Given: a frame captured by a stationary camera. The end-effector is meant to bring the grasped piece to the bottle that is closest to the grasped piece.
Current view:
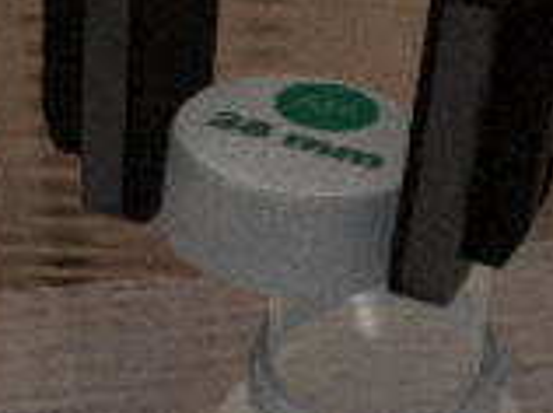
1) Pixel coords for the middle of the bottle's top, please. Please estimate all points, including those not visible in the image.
(380,272)
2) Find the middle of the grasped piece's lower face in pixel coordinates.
(294,228)
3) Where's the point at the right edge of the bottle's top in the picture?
(491,272)
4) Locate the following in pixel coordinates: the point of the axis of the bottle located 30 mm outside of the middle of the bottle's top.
(386,66)
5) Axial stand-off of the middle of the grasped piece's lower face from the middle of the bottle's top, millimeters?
4.8 mm
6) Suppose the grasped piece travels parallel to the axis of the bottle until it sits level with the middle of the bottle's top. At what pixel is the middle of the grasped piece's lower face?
(294,259)
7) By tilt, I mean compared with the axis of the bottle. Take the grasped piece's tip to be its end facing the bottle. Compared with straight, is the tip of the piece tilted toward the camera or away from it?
The tip is tilted 10.5° toward the camera.
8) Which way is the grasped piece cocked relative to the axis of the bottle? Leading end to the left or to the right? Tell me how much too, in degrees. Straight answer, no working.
5.5° left
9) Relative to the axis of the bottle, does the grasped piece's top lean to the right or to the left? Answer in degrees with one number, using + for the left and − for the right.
-5.5
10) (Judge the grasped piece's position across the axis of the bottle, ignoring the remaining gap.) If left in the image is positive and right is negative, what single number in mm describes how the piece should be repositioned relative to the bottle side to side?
-10.2 mm
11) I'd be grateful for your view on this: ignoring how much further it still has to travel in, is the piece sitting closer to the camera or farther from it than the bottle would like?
farther
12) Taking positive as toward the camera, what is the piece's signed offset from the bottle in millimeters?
-2.2 mm
